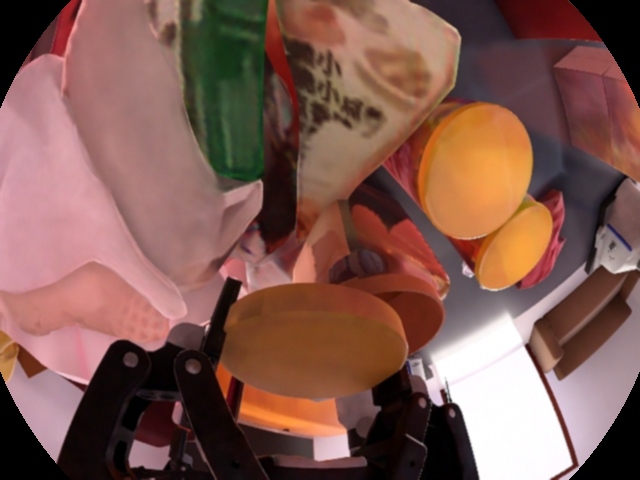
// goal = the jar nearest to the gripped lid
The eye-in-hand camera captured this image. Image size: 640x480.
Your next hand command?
Move the gripped lid 31.1 mm to the right and 16.8 mm further from the camera. Then guide it straight on.
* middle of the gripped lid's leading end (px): (311, 347)
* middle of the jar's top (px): (377, 338)
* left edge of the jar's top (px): (305, 347)
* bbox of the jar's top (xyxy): [304, 288, 446, 368]
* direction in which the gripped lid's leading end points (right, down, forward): [-0.01, -0.55, 0.83]
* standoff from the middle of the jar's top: 9.7 mm
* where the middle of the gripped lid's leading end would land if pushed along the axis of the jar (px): (311, 329)
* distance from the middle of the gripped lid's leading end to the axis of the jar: 35.4 mm
